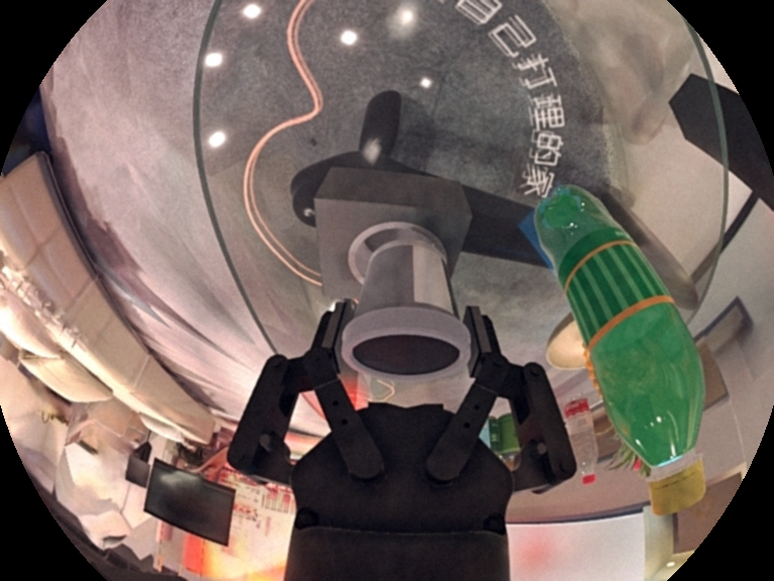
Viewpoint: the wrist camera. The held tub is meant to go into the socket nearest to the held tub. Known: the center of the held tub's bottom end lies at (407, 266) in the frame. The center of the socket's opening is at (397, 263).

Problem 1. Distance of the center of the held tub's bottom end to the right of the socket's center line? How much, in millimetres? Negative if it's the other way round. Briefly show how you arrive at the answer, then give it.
Leading end at (407, 266), socket at (397, 263)
Gap along the axis ≈ 7.0 mm
Pushed straight in, it lands at (407, 259)
Its miss has a component of 10.2 px right
Scale that way ≈ 1.43 px/mm
Offset = 10.2 / 1.43 = 7.1 mm
Answer: 7.1
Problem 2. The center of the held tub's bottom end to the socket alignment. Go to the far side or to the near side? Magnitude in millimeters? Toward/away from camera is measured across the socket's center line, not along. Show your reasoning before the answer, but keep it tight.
Leading end at (407, 266), socket at (397, 263)
Gap along the axis ≈ 7.0 mm
Pushed straight in, it lands at (407, 259)
Its miss has a component of 4.3 px to the near side
Scale that way ≈ 1.07 px/mm
Offset = 4.3 / 1.07 = 4.0 mm
Answer: Far side, 4.0 mm
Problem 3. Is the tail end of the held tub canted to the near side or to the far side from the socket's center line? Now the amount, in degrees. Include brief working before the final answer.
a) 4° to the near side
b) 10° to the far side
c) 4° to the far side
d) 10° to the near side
Leading end at (407, 266)
50 mm back along its center line: (406, 331)
If it were straight, that would be at (407, 327)
The difference has a component of 3.8 px to the far side
At about 1.0 px/mm, that's 3.8 / 1.0 = 3.8 mm
Its tail end leans asin(3.8 / 50) = 4° that way, so its leading end points to the near side
Answer: c
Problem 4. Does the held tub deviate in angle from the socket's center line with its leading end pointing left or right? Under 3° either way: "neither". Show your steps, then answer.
Leading end at (407, 266)
50 mm back along its center line: (406, 331)
If it were straight, that would be at (407, 327)
The difference has a component of 0.4 px left
At about 1.78 px/mm, that's 0.4 / 1.78 = 0.2 mm
Its tail end leans asin(0.2 / 50) = 0° that way
Answer: neither
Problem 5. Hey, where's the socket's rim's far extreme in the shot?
(397, 291)
